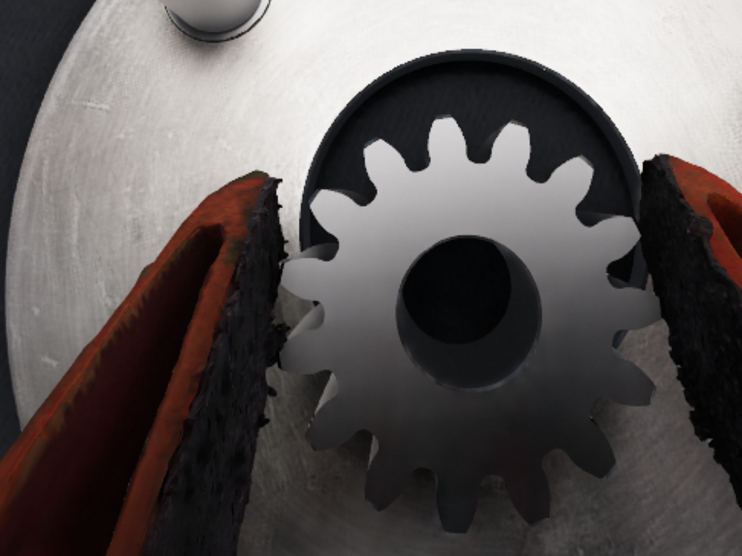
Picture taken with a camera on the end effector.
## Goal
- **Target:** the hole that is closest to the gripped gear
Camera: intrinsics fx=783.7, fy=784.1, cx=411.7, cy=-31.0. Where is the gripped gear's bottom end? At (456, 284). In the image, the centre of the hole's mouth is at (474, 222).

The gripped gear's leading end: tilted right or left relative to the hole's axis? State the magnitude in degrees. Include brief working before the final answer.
Leading end at (456, 284)
20 mm back along its center line: (465, 304)
If it were straight, that would be at (462, 301)
The difference has a component of 3.2 px right
At about 8.69 px/mm, that's 3.2 / 8.69 = 0.4 mm
Its back end leans asin(0.4 / 20) = 1° that way, so its leading end points left
Answer: left, 1°
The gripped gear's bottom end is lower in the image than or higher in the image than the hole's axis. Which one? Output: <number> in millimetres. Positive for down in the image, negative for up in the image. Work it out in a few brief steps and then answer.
Leading end at (456, 284), hole at (474, 222)
Gap along the axis ≈ 2.8 mm
Pushed straight in, it lands at (455, 282)
Its miss has a component of 60.2 px down in the image
Scale that way ≈ 7.34 px/mm
Offset = 60.2 / 7.34 = 8.2 mm
Answer: 8.2
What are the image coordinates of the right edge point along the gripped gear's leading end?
(608, 284)
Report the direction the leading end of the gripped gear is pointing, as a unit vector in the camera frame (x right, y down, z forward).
[0.00, 0.27, 0.96]
